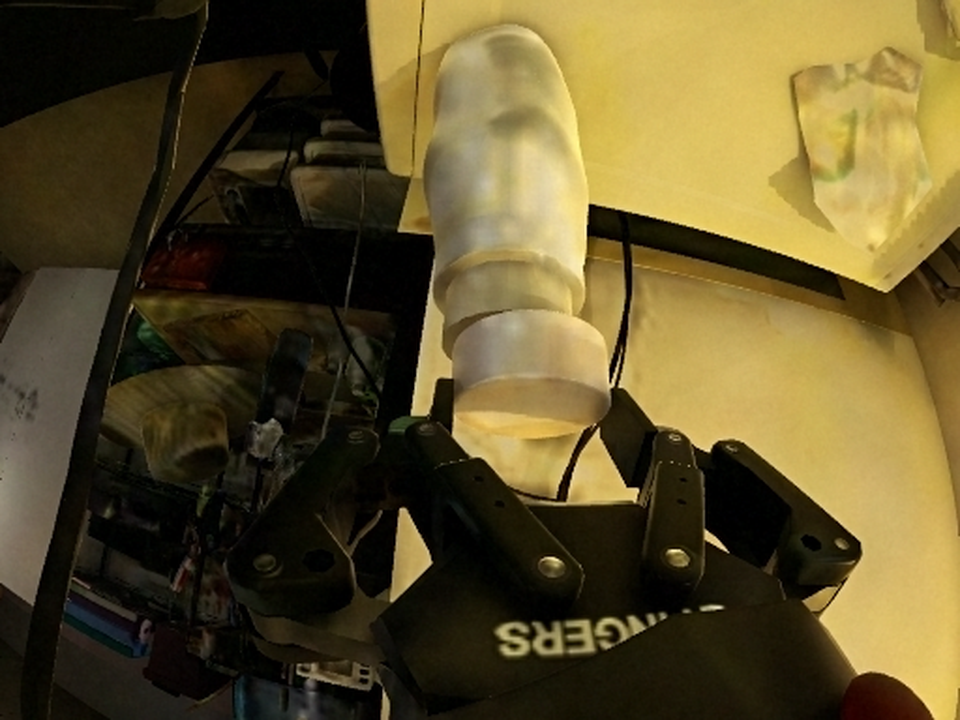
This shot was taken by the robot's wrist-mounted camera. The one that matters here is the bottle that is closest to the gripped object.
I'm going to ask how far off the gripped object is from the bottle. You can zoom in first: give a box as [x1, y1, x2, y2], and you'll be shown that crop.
[360, 140, 720, 500]
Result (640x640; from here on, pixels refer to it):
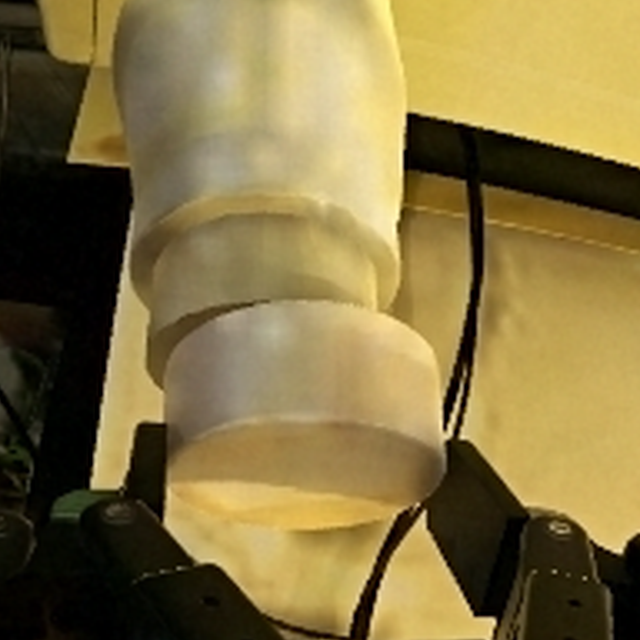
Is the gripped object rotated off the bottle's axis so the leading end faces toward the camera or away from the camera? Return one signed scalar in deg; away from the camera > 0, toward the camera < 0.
1
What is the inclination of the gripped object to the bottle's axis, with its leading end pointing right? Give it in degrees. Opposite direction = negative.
-1
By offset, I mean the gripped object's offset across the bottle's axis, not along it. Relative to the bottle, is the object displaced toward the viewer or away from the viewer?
Toward the viewer
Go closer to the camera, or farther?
Farther.
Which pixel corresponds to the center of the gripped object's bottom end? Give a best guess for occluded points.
(301, 376)
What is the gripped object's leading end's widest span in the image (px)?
270 px
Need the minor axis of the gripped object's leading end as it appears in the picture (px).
138 px
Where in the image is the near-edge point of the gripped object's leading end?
(305, 296)
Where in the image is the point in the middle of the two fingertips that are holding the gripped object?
(300, 463)
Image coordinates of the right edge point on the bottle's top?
(383, 370)
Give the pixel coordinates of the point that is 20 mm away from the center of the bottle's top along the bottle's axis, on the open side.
(262, 448)
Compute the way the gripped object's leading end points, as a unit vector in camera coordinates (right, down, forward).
[0.03, -0.87, 0.49]
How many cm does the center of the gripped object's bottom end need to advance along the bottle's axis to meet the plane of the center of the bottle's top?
0.33 cm
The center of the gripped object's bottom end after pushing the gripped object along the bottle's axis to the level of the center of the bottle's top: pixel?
(301, 363)
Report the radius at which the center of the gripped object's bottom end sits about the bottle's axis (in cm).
0.91 cm
